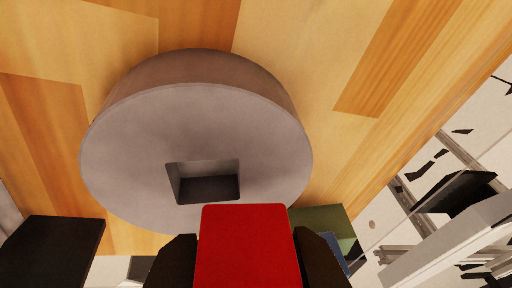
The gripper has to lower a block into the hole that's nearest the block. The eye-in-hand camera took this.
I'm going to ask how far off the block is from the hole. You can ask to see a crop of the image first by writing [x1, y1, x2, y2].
[100, 38, 350, 288]
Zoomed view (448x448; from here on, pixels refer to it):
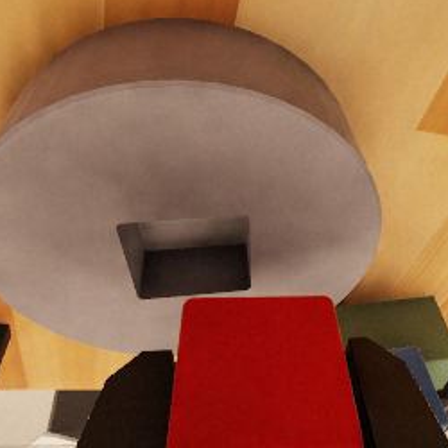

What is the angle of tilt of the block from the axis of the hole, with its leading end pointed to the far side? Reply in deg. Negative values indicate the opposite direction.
+1

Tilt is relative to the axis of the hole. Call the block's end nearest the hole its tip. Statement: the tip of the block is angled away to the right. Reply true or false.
true

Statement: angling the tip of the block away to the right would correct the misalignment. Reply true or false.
false

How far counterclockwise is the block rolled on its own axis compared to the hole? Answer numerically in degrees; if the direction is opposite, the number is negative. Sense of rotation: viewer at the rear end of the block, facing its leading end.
-2

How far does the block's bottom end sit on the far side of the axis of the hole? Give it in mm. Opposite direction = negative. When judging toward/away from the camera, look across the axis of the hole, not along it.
-1.4

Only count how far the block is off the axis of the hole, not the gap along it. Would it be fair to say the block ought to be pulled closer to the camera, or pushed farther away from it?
pushed
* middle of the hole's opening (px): (190, 260)
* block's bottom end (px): (257, 334)
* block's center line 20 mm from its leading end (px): (260, 431)
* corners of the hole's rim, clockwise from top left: (114, 223), (249, 214), (250, 290), (138, 300)
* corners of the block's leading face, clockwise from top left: (183, 294), (332, 292), (315, 365), (192, 369)
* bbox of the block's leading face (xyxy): [183, 292, 332, 369]
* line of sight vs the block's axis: 59 degrees
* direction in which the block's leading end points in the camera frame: [-0.07, -0.65, 0.76]

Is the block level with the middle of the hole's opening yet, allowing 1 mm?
no
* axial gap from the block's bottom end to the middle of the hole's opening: 22.9 mm
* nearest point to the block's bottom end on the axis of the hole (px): (187, 343)
